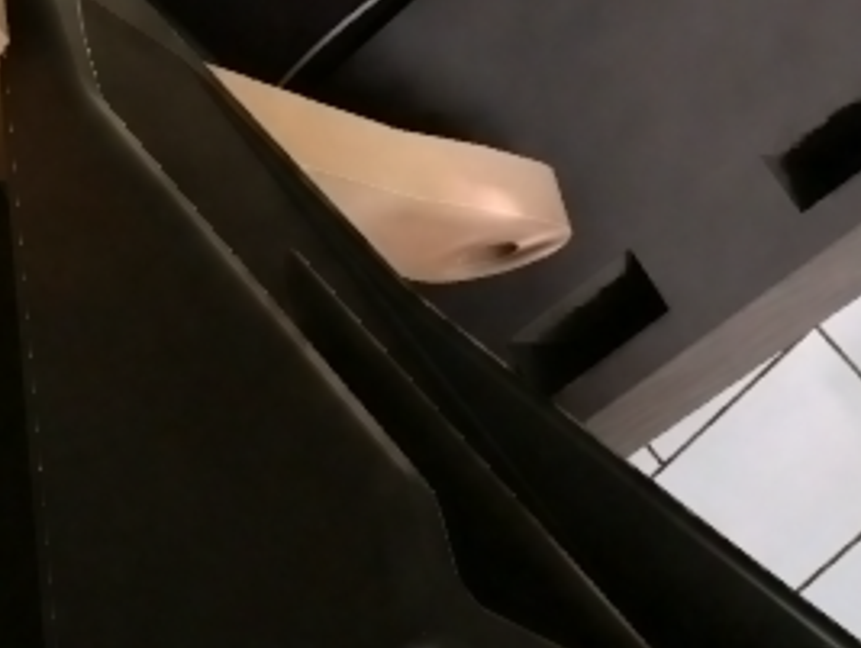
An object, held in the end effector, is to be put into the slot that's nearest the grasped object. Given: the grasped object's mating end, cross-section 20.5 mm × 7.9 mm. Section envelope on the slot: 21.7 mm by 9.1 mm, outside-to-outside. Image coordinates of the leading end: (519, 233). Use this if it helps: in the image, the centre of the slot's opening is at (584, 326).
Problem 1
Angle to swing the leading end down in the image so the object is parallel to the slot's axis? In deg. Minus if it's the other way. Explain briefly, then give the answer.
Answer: Leading end at (519, 233)
30 mm back along its center line: (394, 198)
If it were straight, that would be at (389, 219)
The difference has a component of 21.8 px up in the image
At about 9.05 px/mm, that's 21.8 / 9.05 = 2.4 mm
Its back end leans asin(2.4 / 30) = 5° that way, so its leading end points down in the image
Final answer: -5
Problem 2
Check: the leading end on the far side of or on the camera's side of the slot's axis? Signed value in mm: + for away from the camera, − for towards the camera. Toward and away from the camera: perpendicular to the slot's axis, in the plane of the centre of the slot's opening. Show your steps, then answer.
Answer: Leading end at (519, 233), slot at (584, 326)
Gap along the axis ≈ 8.2 mm
Pushed straight in, it lands at (549, 237)
Its miss has a component of 36.7 px away from the camera
Scale that way ≈ 7.11 px/mm
Offset = 36.7 / 7.11 = 5.2 mm
Final answer: 5.2
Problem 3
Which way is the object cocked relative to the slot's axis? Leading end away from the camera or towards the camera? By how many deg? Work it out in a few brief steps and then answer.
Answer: Leading end at (519, 233)
30 mm back along its center line: (394, 198)
If it were straight, that would be at (389, 219)
The difference has a component of 3.7 px towards the camera
At about 7.53 px/mm, that's 3.7 / 7.53 = 0.5 mm
Its back end leans asin(0.5 / 30) = 1° that way, so its leading end points away from the camera
Final answer: away, 1°
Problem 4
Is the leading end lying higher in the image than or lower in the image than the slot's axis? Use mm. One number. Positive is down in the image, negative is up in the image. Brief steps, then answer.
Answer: Leading end at (519, 233), slot at (584, 326)
Gap along the axis ≈ 8.2 mm
Pushed straight in, it lands at (549, 237)
Its miss has a component of 87.0 px up in the image
Scale that way ≈ 7.97 px/mm
Offset = 87.0 / 7.97 = 10.9 mm
Final answer: -10.9
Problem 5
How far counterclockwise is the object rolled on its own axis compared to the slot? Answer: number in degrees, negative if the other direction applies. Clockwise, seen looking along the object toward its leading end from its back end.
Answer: -15
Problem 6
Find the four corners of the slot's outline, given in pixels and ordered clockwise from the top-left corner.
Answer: (504, 342), (629, 247), (670, 309), (540, 404)
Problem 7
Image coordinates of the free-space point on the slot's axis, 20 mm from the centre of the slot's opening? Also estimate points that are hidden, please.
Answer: (507, 325)
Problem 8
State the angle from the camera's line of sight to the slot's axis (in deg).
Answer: 26°
